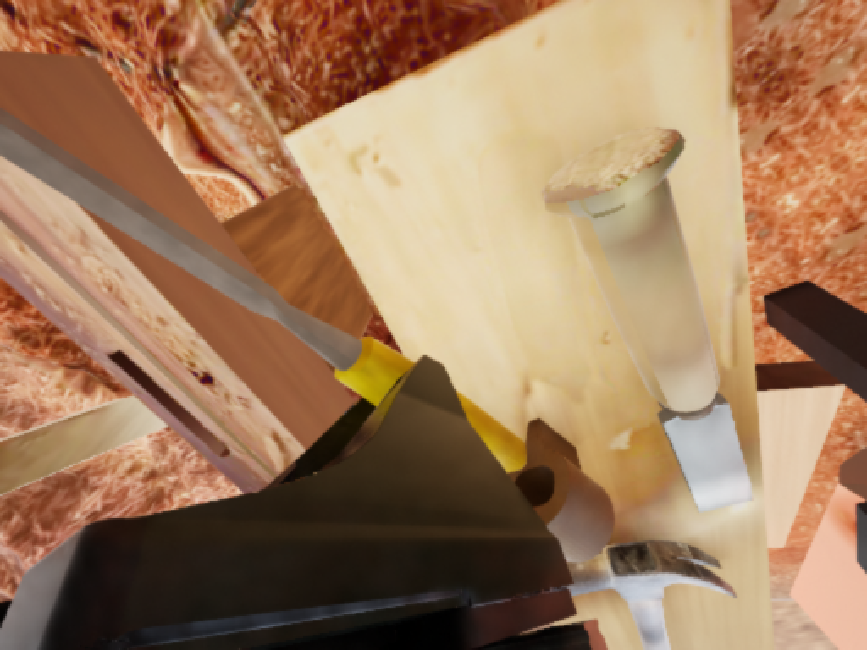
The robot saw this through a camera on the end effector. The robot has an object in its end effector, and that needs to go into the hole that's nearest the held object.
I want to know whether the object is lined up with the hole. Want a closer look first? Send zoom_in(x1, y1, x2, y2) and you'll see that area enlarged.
zoom_in(420, 380, 590, 550)
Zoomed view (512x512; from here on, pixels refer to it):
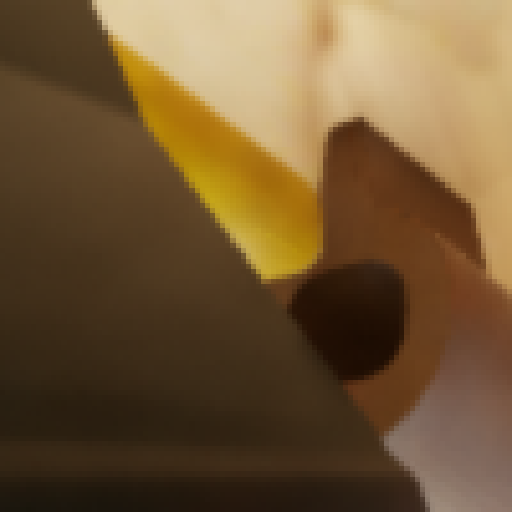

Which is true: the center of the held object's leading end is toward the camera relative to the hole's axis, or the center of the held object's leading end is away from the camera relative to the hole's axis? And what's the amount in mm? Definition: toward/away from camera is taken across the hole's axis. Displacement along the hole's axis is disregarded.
Away, 9.2 mm

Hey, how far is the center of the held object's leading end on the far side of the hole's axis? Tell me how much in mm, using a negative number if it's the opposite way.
+9.2

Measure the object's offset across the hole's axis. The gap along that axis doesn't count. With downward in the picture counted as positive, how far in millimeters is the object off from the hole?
-5.4 mm

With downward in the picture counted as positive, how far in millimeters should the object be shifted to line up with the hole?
+5.4 mm

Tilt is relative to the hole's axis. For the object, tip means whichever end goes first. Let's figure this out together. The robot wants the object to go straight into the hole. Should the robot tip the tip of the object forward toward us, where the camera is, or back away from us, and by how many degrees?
Forward toward us, 15.2 degrees.

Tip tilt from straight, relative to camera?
15.2° away from the camera.

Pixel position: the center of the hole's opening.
[342, 322]

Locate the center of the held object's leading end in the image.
[279, 238]

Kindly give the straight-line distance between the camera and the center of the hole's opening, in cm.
21.4 cm

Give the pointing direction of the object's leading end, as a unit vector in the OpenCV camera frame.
[0.64, 0.53, 0.56]

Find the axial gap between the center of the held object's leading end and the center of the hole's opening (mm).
12.9 mm

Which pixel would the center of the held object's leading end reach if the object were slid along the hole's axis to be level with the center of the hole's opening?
[326, 273]

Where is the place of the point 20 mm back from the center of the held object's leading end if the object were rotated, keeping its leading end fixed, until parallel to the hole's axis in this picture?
[201, 181]

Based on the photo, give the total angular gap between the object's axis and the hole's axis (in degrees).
15.4 degrees
